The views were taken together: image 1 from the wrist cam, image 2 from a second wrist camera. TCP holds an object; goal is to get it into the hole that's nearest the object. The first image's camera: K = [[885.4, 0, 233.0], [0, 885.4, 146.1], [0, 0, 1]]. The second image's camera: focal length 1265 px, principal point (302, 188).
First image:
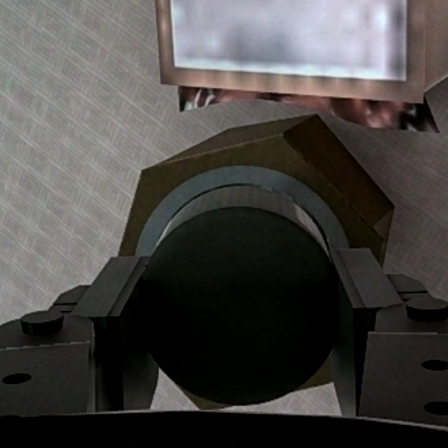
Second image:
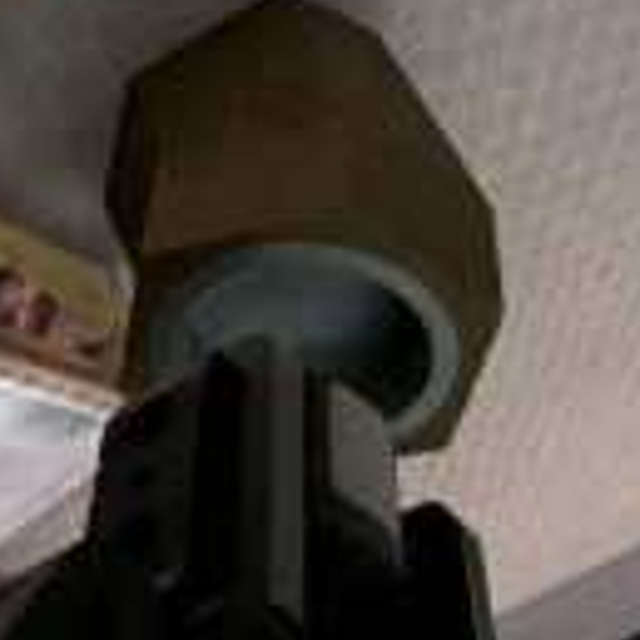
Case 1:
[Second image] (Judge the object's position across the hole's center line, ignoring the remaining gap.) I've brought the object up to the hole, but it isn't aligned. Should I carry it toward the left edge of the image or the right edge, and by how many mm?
The right edge, 3 mm
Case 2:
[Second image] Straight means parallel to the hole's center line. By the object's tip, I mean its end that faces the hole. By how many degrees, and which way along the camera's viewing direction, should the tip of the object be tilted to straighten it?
3° toward the camera
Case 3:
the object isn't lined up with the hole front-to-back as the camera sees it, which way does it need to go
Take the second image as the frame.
forward, toward the camera
